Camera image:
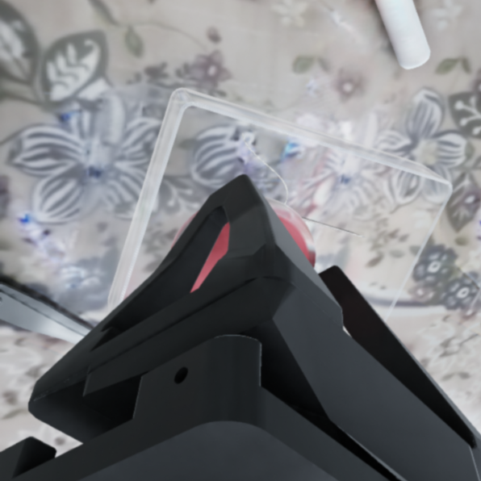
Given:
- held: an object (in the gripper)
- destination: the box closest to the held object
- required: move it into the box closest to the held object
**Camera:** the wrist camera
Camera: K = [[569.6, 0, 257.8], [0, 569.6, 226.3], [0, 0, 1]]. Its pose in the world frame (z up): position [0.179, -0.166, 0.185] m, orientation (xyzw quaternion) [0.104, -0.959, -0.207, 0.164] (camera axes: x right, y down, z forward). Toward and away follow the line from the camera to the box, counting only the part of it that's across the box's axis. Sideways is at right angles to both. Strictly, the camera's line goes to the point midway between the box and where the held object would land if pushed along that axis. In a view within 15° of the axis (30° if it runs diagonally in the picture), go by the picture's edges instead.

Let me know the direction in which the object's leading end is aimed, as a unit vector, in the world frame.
[-0.08, -0.13, -0.99]
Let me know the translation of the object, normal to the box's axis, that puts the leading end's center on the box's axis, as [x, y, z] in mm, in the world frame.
[-18.9, 1.3, 0.0]
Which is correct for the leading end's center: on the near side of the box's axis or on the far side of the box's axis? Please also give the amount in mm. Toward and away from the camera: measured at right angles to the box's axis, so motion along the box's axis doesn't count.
Near side, 14 mm
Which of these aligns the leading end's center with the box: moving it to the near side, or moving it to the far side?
Far side
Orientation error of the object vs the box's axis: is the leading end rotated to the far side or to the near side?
Near side
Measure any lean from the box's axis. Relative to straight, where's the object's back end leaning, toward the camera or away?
It's leaning away from the camera.
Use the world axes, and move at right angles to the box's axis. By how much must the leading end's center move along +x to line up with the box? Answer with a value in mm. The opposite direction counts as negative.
-19
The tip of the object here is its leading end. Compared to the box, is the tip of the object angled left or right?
Right.
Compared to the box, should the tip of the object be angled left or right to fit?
Left.
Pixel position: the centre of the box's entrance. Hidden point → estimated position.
(287,258)
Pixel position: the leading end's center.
(242,256)
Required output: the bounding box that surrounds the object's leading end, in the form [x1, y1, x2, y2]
[169, 193, 312, 312]
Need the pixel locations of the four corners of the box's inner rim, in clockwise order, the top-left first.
(185,102), (453,185), (359,369), (110,335)
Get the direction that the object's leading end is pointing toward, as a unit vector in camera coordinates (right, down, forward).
[-0.16, -0.53, 0.83]
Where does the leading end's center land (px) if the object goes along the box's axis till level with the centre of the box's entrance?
(237,248)
